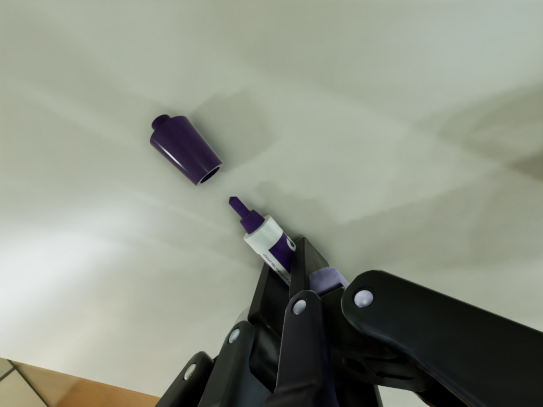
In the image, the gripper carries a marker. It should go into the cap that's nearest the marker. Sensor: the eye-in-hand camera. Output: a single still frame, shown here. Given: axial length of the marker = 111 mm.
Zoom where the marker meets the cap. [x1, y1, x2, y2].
[180, 160, 290, 270]
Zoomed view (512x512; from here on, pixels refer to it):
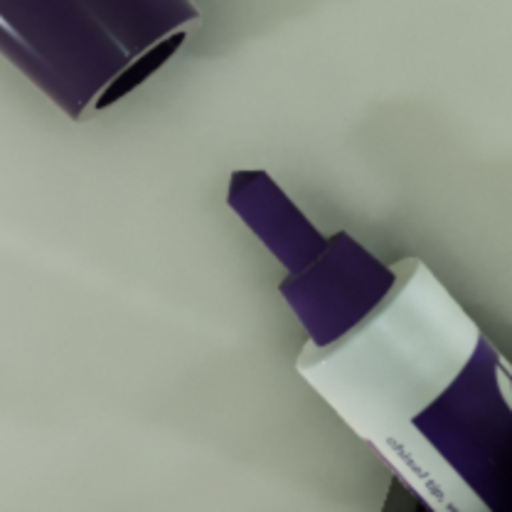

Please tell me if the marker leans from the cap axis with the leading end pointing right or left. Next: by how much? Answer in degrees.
1° right

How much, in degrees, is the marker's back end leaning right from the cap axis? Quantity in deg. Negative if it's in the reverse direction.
-1

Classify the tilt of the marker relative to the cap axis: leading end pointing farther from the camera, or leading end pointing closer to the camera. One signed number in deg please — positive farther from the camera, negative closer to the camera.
0

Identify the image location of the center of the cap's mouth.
(141, 70)

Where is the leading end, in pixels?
(231, 171)

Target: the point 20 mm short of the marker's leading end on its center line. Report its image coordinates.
(361, 316)

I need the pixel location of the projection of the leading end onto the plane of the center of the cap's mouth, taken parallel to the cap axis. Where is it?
(141, 73)

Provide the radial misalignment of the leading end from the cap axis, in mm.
1.7
